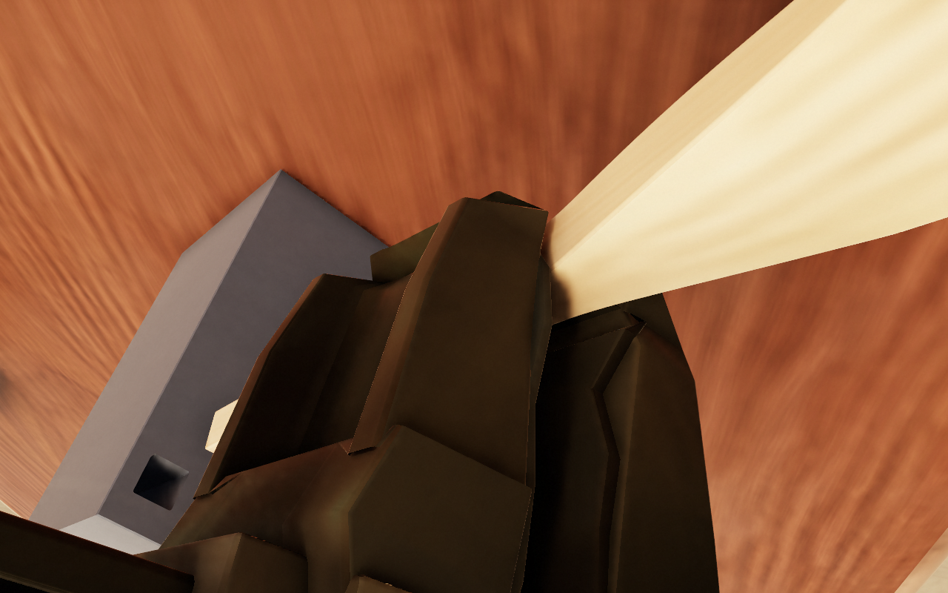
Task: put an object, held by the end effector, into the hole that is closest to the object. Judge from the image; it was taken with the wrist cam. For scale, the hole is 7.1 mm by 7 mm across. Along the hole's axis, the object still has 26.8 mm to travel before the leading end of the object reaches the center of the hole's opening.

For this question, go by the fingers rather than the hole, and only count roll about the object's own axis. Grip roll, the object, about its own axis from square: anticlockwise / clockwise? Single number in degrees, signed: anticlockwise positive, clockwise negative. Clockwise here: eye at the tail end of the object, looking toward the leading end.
2
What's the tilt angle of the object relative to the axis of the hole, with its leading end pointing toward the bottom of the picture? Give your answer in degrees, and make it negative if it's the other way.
1
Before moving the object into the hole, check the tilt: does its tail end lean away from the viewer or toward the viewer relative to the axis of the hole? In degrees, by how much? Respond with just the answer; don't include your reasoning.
away, 2°
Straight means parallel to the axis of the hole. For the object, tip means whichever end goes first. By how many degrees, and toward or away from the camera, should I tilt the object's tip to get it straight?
2 degrees, away from the camera.
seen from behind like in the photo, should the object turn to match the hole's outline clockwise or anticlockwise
clockwise
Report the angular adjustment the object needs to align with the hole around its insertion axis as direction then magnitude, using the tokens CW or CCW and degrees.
CW 9
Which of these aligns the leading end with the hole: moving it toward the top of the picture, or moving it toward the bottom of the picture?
down
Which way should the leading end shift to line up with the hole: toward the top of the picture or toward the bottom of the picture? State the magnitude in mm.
down, 2.1 mm
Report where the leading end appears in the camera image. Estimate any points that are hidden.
x=228, y=437
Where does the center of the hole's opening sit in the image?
x=161, y=481
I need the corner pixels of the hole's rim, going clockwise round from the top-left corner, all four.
x=152, y=452, x=190, y=472, x=170, y=511, x=132, y=491
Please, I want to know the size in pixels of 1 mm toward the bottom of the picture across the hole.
6.2
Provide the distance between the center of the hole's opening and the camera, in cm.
16.2 cm
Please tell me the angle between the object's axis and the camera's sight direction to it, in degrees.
29°
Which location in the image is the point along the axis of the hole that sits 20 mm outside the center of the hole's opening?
x=213, y=460
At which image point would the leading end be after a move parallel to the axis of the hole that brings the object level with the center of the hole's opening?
x=158, y=469
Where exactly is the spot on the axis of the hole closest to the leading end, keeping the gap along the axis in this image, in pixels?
x=233, y=452
